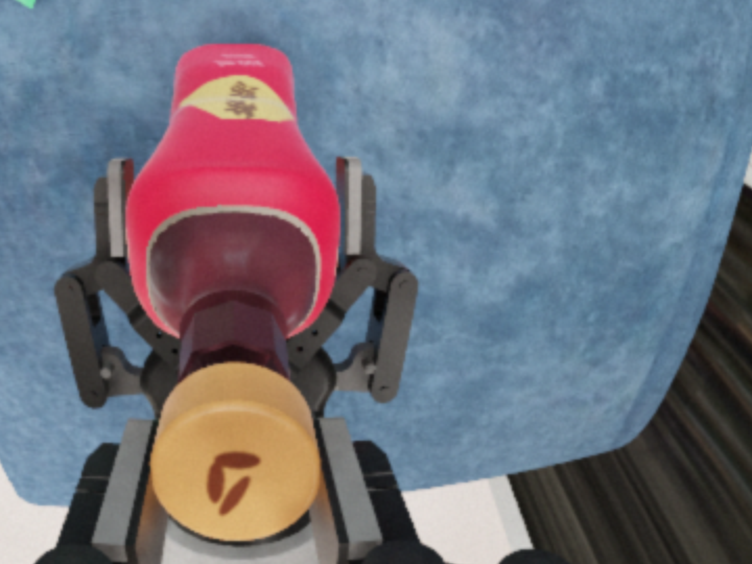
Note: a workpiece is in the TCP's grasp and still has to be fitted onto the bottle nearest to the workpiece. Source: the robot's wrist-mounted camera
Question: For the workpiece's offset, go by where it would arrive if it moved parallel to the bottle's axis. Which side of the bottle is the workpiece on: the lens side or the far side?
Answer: the lens side
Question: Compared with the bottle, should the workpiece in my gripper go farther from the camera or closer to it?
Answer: It should go farther from the camera.
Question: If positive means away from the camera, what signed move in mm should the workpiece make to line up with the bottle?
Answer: +2.5 mm
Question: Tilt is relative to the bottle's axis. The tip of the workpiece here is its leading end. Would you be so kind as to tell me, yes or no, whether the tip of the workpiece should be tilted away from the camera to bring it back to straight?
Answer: No
